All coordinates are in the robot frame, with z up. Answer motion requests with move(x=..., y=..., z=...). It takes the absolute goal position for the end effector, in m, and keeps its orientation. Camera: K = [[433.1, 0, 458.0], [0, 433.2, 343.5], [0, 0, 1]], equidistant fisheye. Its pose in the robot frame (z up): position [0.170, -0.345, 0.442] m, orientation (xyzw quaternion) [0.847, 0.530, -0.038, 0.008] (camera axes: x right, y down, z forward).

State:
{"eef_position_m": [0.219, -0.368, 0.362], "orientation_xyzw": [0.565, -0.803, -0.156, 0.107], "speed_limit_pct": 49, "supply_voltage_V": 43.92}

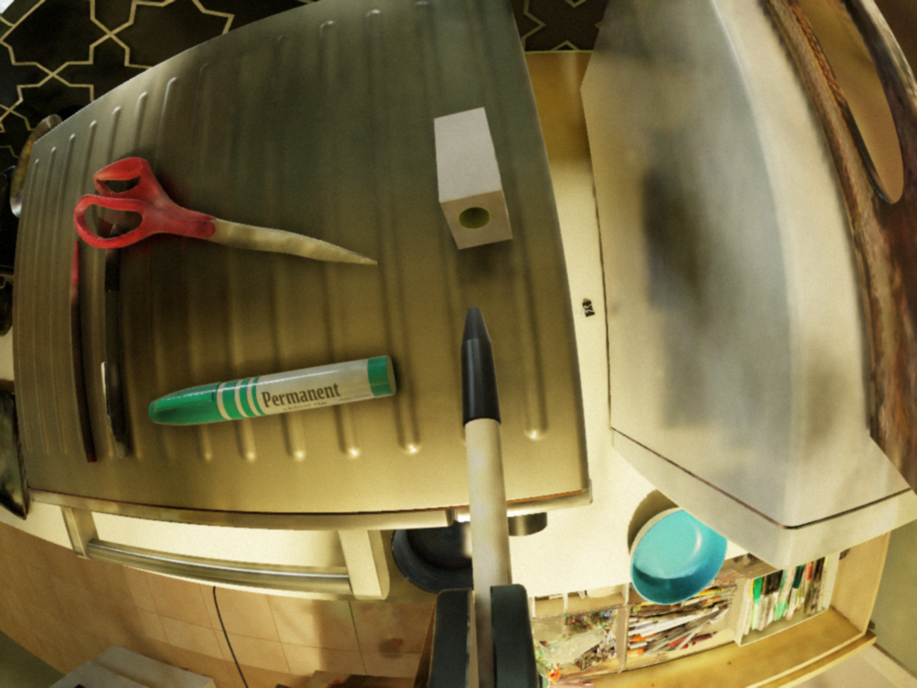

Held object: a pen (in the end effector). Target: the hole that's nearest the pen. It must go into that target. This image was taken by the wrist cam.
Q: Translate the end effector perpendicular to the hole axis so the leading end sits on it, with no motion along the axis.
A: move(x=0.218, y=-0.364, z=0.366)

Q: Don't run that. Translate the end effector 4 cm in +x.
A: move(x=0.259, y=-0.368, z=0.362)

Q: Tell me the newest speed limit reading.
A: 49%
